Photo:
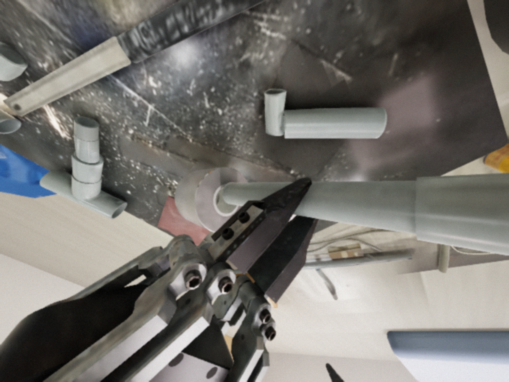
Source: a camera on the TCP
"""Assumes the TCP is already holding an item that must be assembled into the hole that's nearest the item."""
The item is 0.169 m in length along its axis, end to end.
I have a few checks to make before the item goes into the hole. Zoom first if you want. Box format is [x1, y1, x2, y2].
[200, 130, 300, 230]
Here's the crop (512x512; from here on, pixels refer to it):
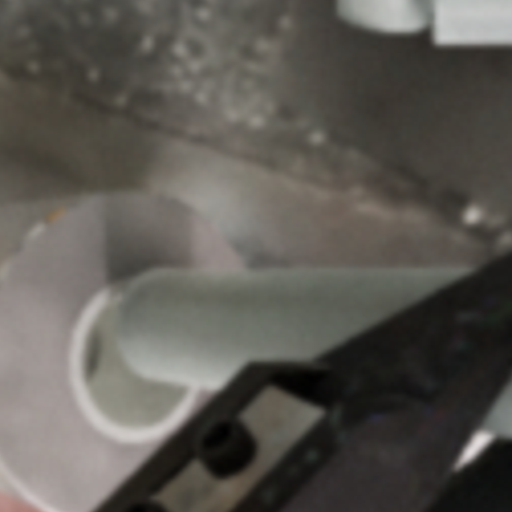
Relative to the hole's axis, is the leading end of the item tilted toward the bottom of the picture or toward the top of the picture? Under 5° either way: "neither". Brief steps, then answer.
Leading end at (157, 324)
30 mm back along its center line: (258, 331)
If it were straight, that would be at (259, 333)
The difference has a component of 1.8 px toward the top of the picture
At about 5.99 px/mm, that's 1.8 / 5.99 = 0.3 mm
Its tail end leans asin(0.3 / 30) = 1° that way, so its leading end points toward the bottom of the picture
Answer: neither
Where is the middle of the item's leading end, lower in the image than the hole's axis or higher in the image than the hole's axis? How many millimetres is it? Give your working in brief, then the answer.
Leading end at (157, 324), hole at (141, 360)
Gap along the axis ≈ 2.2 mm
Pushed straight in, it lands at (150, 323)
Its miss has a component of 37.1 px toward the top of the picture
Scale that way ≈ 5.12 px/mm
Offset = 37.1 / 5.12 = 7.2 mm
Answer: 7.2 mm higher
